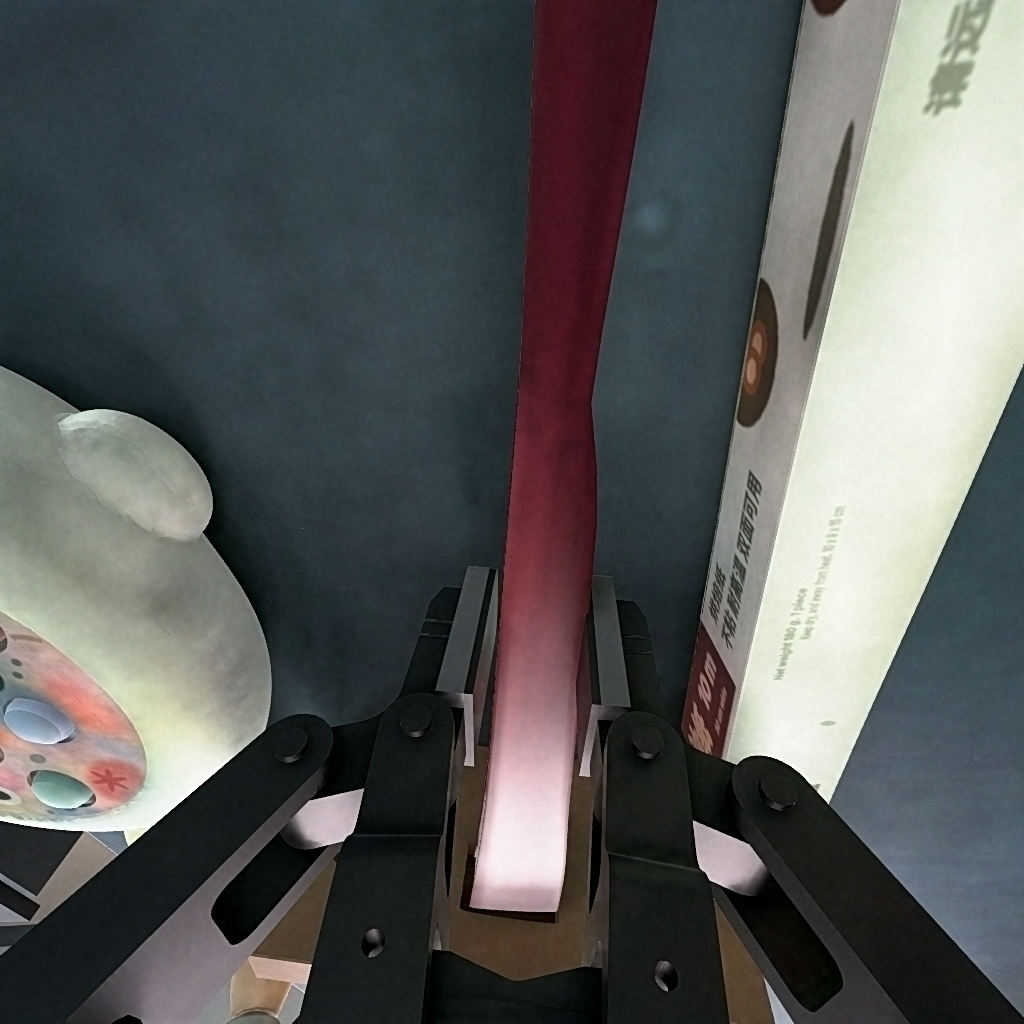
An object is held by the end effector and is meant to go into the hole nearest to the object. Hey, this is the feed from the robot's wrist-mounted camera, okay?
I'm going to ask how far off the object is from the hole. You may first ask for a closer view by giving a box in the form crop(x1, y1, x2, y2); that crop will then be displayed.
crop(330, 644, 710, 1024)
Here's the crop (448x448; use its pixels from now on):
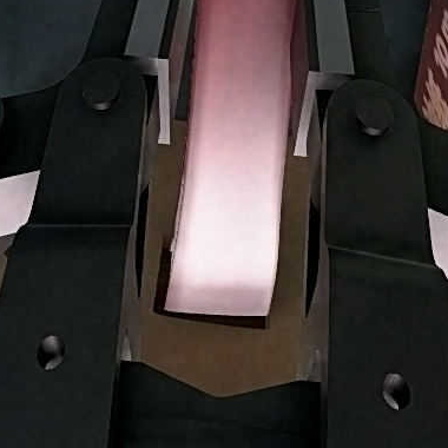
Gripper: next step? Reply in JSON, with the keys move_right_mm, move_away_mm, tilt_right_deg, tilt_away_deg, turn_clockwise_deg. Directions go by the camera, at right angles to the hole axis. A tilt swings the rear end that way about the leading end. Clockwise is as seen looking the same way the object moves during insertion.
{"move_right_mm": -1.0, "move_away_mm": 1.7, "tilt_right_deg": 3, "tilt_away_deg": 1, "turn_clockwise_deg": 3}
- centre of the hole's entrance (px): (213, 279)
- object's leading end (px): (216, 280)
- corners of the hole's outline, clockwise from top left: (163, 232), (270, 247), (269, 331), (151, 314)
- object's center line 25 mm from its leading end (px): (220, 243)
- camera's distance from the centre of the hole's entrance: 25.0 cm
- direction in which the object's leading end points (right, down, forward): [-0.04, 0.84, 0.55]
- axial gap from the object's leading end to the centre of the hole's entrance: 4.4 mm
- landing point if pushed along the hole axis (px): (215, 286)
